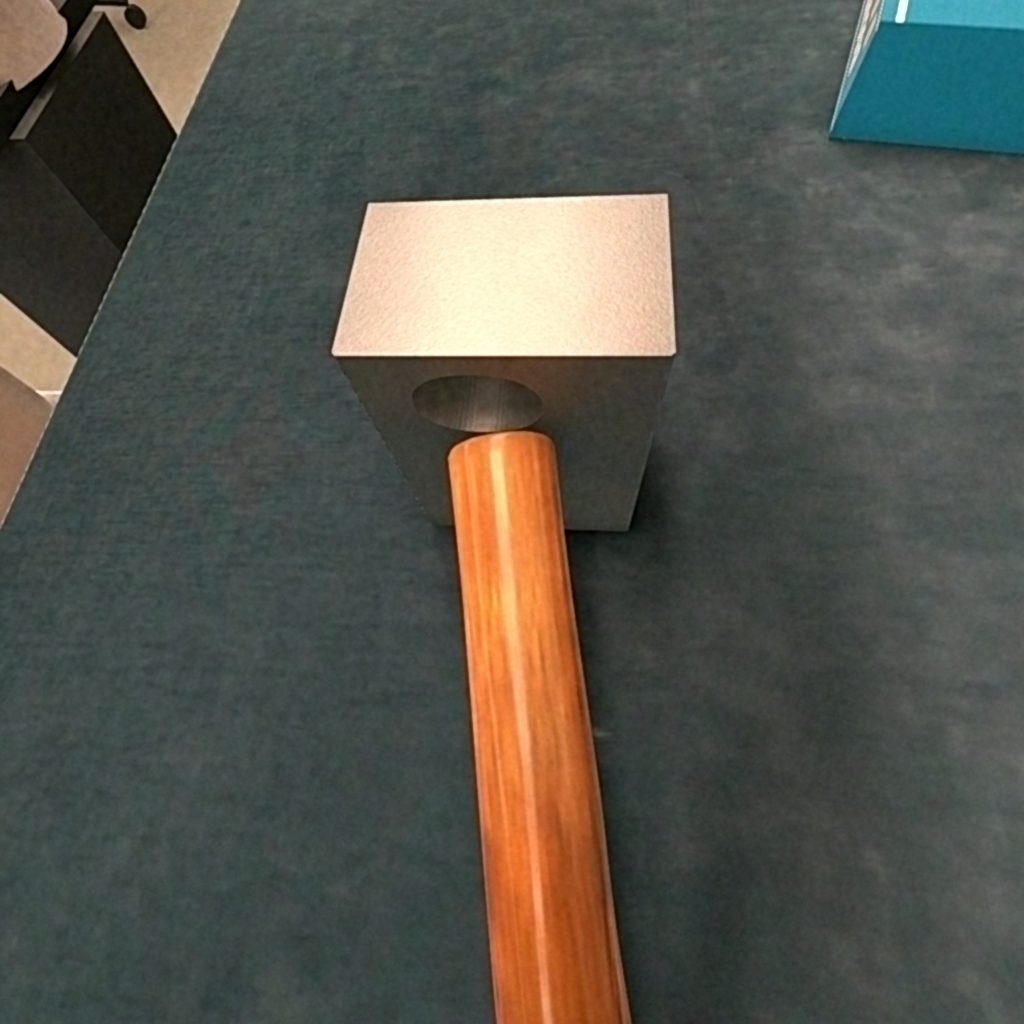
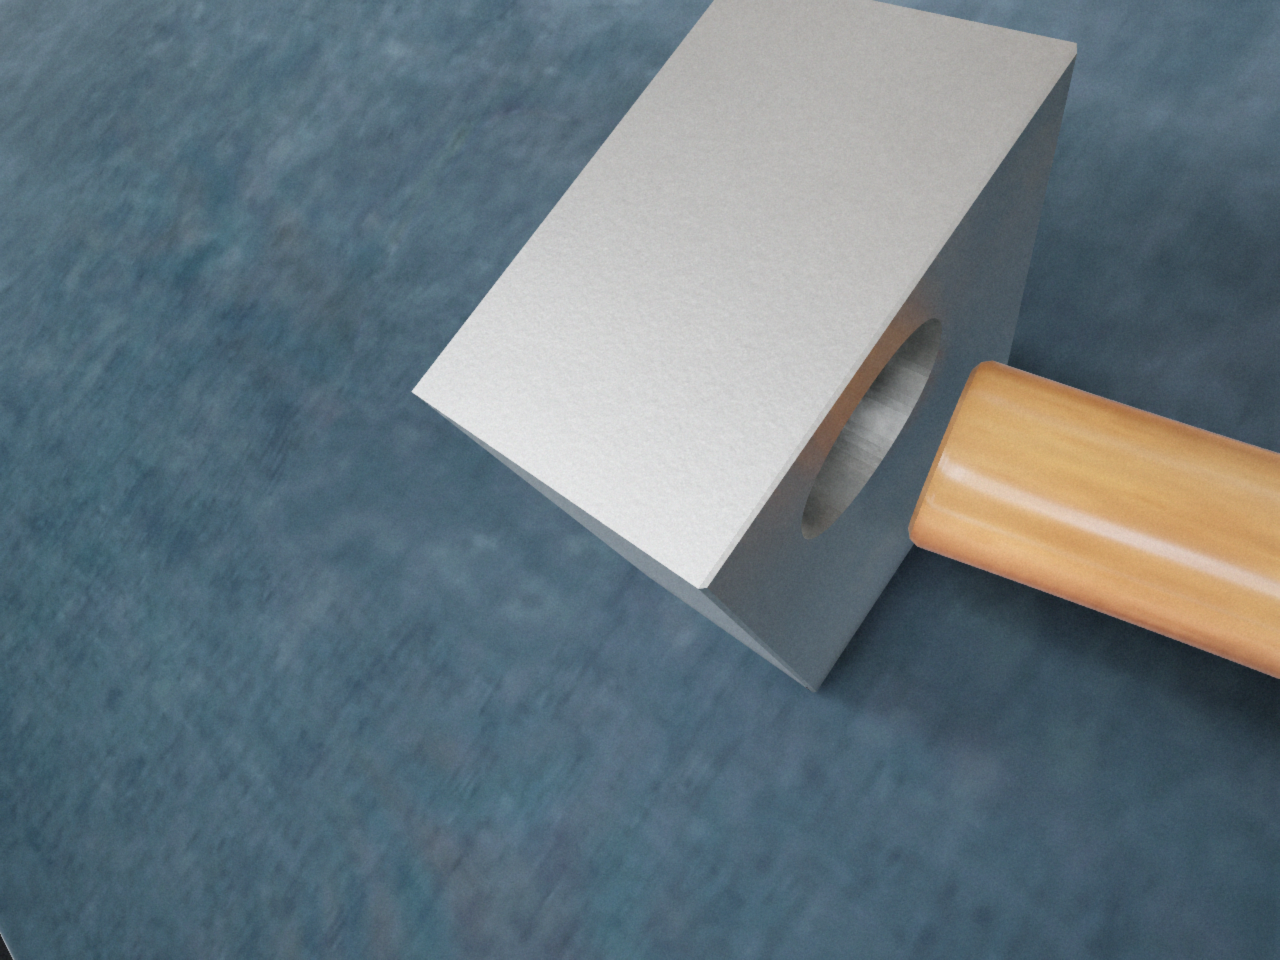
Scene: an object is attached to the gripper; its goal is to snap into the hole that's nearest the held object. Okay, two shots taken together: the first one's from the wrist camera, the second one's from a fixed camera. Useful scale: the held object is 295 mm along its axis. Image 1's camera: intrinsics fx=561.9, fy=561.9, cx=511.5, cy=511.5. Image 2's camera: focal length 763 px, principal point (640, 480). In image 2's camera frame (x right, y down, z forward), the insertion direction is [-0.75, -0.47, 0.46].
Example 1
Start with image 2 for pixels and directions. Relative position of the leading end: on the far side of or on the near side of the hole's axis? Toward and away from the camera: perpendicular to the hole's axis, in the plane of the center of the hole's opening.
far side

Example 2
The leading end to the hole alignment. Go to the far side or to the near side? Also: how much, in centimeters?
1.09 cm to the near side

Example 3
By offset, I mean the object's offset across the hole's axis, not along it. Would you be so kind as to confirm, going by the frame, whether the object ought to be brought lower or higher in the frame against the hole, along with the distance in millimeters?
Lower, 1.9 mm

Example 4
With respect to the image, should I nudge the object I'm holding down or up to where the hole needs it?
down

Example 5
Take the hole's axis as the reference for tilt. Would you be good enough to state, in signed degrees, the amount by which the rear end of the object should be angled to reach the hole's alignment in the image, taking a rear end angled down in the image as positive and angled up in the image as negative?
+8°

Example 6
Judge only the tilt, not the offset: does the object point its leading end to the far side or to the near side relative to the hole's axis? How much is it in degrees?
8° to the near side

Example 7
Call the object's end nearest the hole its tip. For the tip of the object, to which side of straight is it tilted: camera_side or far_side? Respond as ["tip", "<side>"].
["tip", "camera_side"]

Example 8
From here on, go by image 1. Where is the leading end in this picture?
(500, 447)

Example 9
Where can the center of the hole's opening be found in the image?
(477, 405)

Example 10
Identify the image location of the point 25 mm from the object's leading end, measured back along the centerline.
(511, 535)

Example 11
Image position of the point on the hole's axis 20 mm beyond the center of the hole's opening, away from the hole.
(469, 474)

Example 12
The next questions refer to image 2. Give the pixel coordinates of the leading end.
(939, 449)

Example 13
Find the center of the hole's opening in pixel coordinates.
(873, 432)

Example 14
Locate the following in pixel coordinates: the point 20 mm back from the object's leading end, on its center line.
(1092, 499)

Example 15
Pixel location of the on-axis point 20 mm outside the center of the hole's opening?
(1020, 505)

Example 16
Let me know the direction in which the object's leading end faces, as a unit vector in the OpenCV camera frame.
[-0.87, -0.35, 0.36]

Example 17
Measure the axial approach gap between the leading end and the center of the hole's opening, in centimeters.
0.66

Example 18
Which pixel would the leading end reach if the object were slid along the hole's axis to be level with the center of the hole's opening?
(897, 428)

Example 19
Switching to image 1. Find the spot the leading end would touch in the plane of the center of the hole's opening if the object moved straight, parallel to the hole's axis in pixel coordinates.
(502, 426)

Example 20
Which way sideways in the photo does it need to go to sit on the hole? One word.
left

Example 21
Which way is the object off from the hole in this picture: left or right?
right

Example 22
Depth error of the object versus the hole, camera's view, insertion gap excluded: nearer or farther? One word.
farther

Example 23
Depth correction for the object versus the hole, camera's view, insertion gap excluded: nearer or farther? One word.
nearer
